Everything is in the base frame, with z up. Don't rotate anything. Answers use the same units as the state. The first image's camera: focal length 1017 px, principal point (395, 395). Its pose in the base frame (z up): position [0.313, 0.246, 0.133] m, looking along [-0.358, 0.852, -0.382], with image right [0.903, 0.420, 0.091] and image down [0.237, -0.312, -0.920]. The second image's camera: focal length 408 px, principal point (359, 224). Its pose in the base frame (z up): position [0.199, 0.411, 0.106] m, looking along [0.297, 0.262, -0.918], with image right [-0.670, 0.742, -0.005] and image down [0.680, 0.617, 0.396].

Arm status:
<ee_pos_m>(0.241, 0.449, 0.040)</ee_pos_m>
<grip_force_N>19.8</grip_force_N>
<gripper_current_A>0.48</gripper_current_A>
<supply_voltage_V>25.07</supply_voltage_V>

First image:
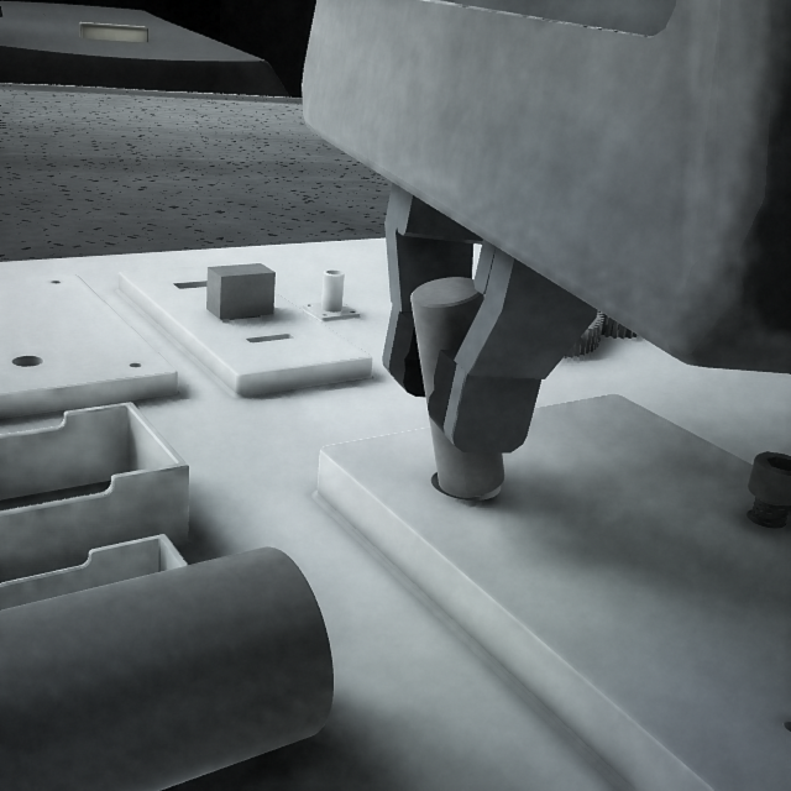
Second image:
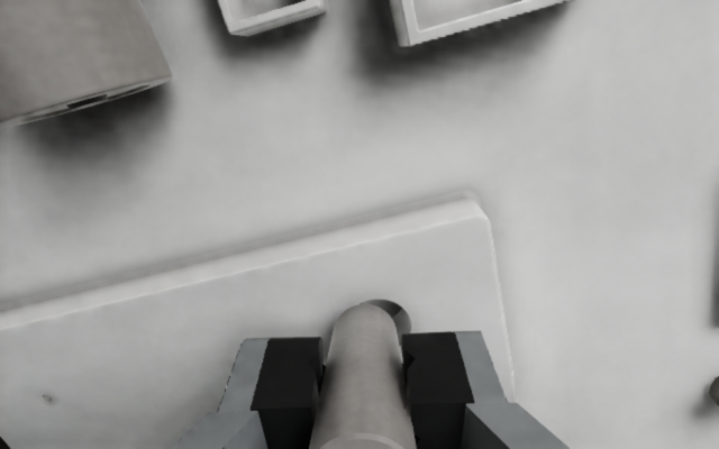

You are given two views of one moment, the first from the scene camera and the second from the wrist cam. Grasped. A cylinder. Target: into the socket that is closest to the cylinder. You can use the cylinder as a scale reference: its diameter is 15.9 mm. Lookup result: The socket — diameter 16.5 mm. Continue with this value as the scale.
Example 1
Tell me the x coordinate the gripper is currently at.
0.241 m

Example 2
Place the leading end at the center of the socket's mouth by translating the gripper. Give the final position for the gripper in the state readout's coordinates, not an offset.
(0.239, 0.452, 0.037)
